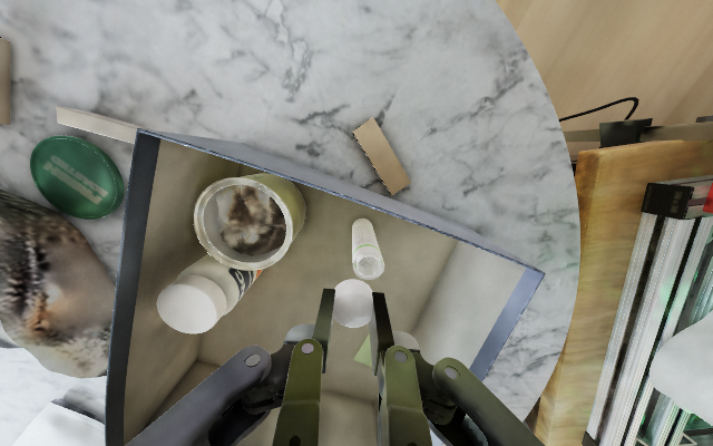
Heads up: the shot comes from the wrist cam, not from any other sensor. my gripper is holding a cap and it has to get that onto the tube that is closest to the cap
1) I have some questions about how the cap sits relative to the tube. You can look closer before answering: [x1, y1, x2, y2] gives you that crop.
[270, 220, 390, 340]
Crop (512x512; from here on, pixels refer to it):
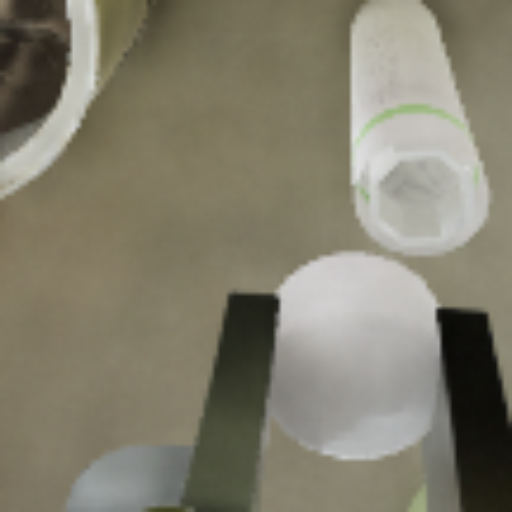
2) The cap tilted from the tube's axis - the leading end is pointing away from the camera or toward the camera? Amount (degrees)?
0.6° away
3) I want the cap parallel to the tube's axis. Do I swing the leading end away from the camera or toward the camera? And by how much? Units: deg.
0.6° toward
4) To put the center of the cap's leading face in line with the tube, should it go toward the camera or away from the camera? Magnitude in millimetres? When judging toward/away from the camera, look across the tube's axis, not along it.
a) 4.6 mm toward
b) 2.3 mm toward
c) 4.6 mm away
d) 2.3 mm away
b
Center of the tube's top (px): (421, 198)
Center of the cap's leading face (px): (354, 325)
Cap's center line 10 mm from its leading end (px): (355, 370)
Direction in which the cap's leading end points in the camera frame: [-0.03, -0.27, 0.96]
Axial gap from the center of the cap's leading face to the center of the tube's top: 32.2 mm
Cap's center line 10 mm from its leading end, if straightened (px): (354, 371)
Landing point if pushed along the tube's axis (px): (354, 215)
